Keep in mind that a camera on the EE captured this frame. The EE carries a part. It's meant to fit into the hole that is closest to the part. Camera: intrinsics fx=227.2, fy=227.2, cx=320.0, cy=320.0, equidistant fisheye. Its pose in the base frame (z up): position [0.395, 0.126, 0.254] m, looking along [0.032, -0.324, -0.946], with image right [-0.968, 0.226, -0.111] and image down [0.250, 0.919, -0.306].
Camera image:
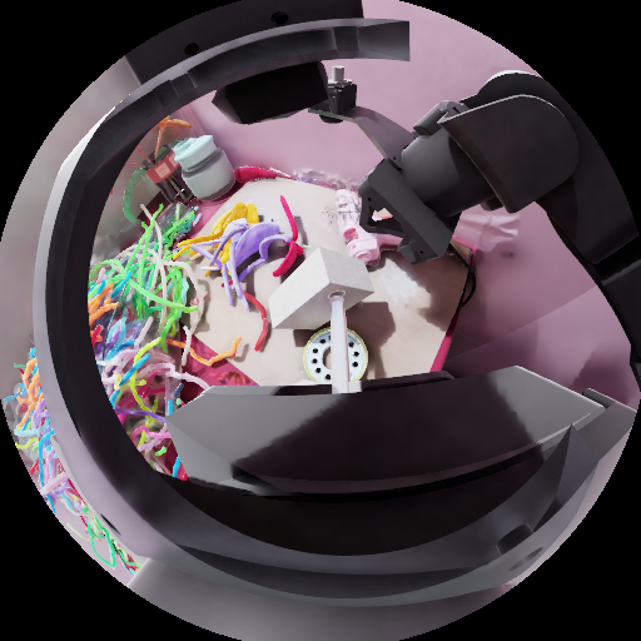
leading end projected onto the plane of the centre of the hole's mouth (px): [336, 297]

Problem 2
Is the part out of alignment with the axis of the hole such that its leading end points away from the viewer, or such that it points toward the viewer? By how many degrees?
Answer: away, 28°

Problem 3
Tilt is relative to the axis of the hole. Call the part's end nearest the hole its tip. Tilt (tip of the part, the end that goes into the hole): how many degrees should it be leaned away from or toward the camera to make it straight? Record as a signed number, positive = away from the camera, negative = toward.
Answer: -28°

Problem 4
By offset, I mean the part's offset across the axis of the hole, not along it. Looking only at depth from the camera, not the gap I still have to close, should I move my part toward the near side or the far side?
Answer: Toward the near side.

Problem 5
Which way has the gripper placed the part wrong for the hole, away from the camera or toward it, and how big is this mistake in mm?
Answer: Away from the camera, 3.8 mm.
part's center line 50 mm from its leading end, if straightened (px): [356, 369]

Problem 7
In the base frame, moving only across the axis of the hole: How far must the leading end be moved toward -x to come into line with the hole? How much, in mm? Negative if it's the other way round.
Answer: 0.5
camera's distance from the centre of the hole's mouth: 16.0 cm

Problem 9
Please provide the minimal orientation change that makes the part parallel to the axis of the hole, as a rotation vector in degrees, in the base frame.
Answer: [-27, 0, 10]
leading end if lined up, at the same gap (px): [337, 298]

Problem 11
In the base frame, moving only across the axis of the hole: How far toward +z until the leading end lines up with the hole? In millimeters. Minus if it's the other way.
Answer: 3.8
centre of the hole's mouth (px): [336, 295]
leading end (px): [337, 300]

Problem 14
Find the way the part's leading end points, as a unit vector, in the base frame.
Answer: [-0.17, -0.88, -0.45]
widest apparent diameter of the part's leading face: 14 px
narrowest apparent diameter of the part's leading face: 11 px
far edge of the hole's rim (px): [337, 298]
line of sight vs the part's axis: 40°
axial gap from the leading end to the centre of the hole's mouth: 2.7 mm
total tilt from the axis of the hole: 29°
